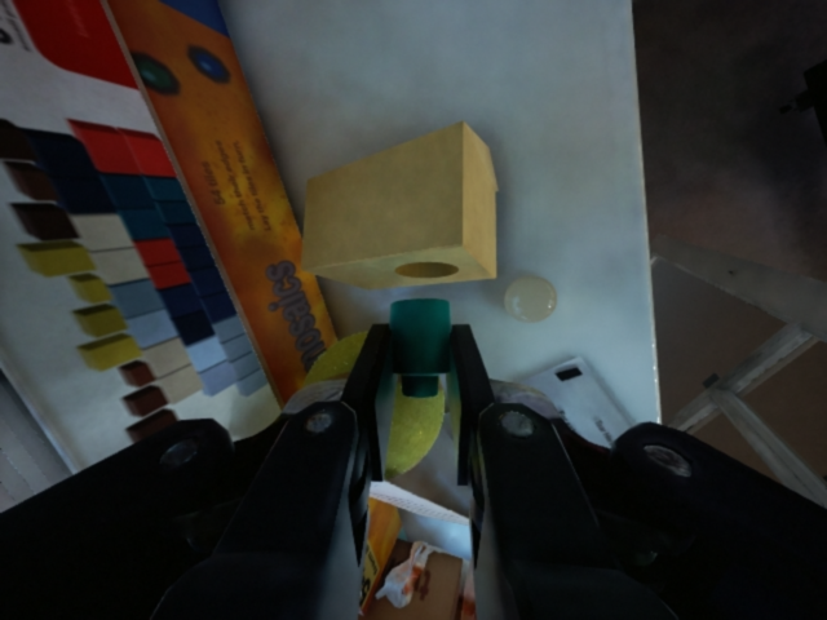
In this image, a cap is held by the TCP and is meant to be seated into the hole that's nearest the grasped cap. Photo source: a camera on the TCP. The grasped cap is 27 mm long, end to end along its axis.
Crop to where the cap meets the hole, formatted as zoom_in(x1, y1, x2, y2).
zoom_in(320, 210, 520, 410)
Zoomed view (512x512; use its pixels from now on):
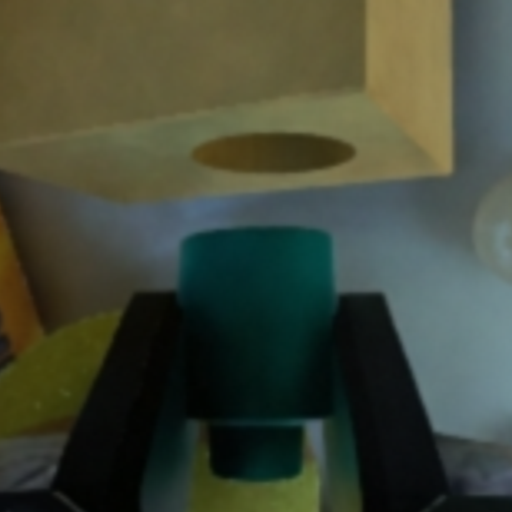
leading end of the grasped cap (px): [255, 236]
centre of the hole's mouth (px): [272, 155]
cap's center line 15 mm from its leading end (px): [255, 365]
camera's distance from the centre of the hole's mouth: 8.9 cm
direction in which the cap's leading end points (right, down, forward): [0.00, -0.99, 0.12]
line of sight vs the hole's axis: 75°
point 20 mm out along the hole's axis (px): [269, 320]
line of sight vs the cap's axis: 81°
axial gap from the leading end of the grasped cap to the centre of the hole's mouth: 1.03 cm
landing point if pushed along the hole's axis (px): [257, 150]
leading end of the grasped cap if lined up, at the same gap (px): [270, 238]
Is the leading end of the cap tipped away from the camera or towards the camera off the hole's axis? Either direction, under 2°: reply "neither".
neither
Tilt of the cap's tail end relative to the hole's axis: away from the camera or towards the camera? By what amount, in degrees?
0°
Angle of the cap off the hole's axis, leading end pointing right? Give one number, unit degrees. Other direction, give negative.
-1
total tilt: 1°
